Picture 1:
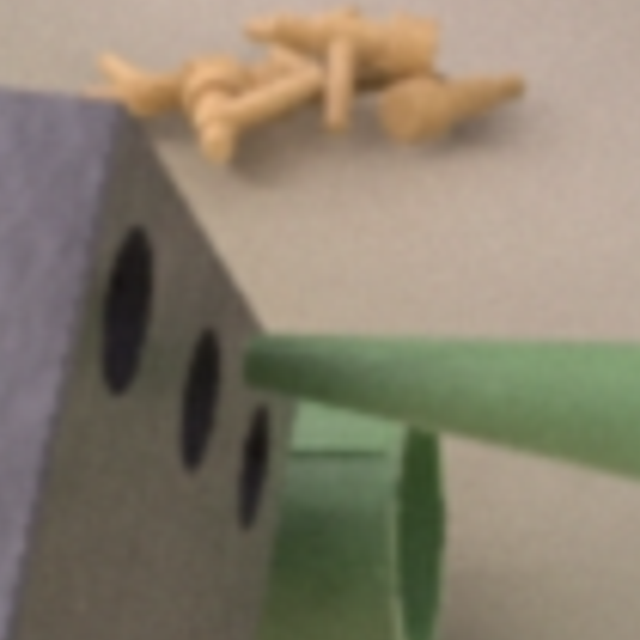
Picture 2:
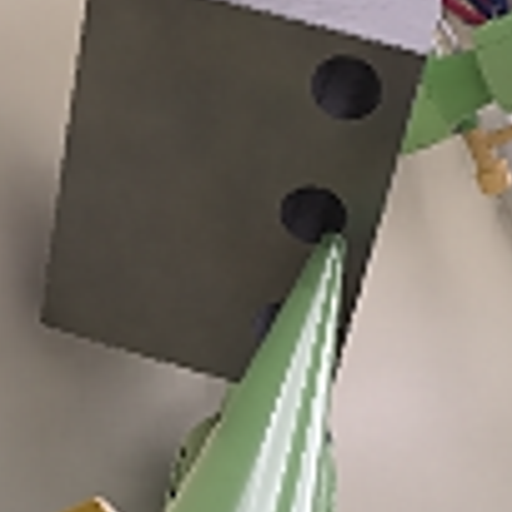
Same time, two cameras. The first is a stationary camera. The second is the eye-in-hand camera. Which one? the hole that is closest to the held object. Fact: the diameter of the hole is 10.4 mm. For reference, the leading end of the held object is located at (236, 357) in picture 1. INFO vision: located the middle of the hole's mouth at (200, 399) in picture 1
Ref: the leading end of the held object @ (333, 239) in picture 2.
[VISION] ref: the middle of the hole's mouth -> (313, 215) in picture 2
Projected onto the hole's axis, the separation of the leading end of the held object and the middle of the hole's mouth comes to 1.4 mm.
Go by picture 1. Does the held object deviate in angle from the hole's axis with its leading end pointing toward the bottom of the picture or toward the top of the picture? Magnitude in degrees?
0°
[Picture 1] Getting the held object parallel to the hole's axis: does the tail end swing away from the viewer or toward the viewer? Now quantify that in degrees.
0°
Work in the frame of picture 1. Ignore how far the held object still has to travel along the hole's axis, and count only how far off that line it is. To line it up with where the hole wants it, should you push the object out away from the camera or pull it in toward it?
Pull in
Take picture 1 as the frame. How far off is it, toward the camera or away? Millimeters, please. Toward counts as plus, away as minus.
-3.2 mm
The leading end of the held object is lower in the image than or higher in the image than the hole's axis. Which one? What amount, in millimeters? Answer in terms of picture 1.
3.3 mm higher
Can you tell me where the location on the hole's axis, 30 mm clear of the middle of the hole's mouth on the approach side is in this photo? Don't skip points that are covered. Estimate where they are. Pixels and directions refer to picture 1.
(627, 459)
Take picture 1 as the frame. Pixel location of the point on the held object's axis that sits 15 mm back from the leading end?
(441, 385)
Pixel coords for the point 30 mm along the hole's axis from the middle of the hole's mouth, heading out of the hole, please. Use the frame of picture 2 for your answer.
(274, 327)
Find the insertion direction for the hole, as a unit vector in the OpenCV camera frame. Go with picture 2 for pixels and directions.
[0.20, -0.40, 0.89]
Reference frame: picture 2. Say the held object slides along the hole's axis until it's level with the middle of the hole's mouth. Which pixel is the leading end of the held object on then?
(335, 234)
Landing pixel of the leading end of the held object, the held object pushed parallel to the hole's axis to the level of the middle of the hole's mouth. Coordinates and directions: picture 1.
(216, 355)
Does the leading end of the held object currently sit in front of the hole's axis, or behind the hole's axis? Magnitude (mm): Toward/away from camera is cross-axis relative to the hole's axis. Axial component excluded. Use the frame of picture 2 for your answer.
2.2 mm behind
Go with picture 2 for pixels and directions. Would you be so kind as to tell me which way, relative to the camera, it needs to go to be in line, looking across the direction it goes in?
Toward the camera
